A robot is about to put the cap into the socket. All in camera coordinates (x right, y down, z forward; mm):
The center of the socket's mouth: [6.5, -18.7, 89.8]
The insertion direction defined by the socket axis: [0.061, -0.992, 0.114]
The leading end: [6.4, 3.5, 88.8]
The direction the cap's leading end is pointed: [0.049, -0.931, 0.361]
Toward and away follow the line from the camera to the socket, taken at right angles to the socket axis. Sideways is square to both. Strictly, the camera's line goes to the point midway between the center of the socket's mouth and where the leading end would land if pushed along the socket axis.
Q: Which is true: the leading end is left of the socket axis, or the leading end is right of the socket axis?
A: Right
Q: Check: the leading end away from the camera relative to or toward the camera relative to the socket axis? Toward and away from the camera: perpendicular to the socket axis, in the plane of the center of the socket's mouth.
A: Away
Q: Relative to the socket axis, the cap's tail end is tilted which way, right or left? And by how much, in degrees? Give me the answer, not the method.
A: Right, 1°
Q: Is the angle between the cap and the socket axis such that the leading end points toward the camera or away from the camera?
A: Away
